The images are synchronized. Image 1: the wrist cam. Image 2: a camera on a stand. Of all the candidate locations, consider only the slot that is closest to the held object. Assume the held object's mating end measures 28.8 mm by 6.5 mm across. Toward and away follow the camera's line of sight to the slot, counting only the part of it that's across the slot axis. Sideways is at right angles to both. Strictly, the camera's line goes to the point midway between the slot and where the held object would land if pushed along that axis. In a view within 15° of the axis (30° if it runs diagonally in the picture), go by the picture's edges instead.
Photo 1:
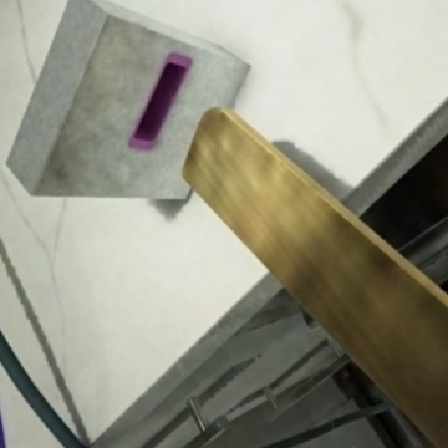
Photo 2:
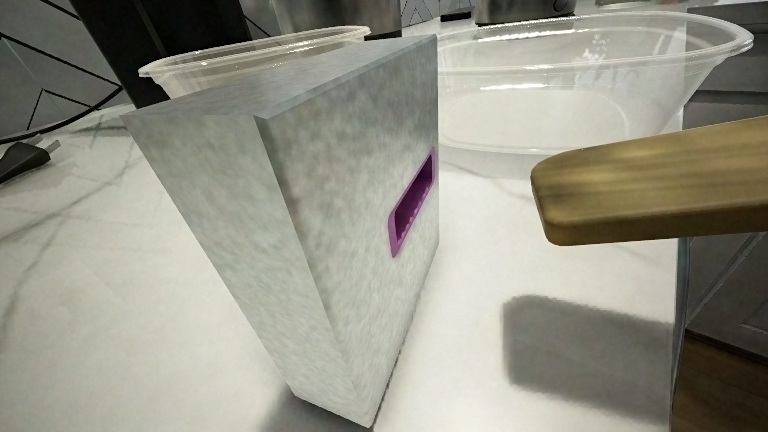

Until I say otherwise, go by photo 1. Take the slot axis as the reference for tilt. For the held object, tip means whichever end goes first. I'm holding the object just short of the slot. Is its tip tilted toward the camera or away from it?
Away from the camera.
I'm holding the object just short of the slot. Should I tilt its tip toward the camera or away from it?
Toward the camera.
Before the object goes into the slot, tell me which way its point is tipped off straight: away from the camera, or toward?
Away
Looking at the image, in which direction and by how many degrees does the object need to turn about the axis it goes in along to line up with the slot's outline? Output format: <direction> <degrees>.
clockwise 2
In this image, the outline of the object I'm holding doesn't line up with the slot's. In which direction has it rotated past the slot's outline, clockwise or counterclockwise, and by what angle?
Counterclockwise, 2°.
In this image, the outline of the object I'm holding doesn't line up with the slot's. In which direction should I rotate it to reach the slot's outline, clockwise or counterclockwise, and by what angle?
Clockwise, 2°.
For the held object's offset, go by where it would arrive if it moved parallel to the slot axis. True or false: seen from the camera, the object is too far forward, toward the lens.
True
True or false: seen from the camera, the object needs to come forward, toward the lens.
False
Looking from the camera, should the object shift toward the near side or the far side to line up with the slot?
Far side
